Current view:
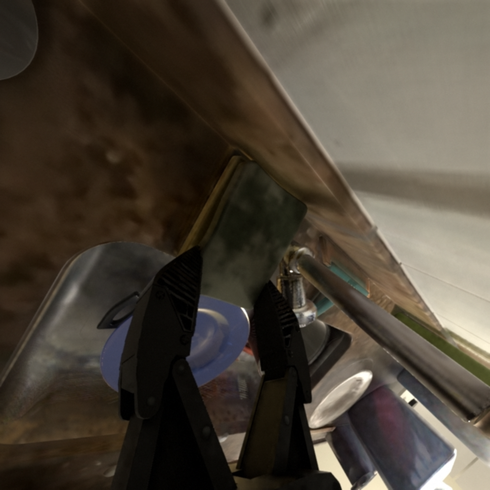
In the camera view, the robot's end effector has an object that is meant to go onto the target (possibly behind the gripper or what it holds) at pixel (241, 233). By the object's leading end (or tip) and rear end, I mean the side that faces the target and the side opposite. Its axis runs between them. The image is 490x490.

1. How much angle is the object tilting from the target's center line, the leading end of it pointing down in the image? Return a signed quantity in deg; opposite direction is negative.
6
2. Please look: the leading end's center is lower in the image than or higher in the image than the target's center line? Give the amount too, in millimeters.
Lower, 1.0 mm
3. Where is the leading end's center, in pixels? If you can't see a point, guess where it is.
(242, 239)
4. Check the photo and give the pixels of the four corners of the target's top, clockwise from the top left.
(239, 153), (299, 202), (242, 289), (175, 268)
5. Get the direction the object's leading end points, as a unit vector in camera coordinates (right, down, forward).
[-0.43, -0.29, 0.86]
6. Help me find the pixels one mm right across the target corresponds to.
1.0
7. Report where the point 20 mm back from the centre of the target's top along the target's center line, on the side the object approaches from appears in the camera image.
(249, 241)
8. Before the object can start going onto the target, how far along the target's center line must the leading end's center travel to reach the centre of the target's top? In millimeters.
11.4 mm
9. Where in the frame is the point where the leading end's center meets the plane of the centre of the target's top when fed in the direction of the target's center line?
(237, 234)
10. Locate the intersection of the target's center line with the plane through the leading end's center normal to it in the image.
(246, 237)
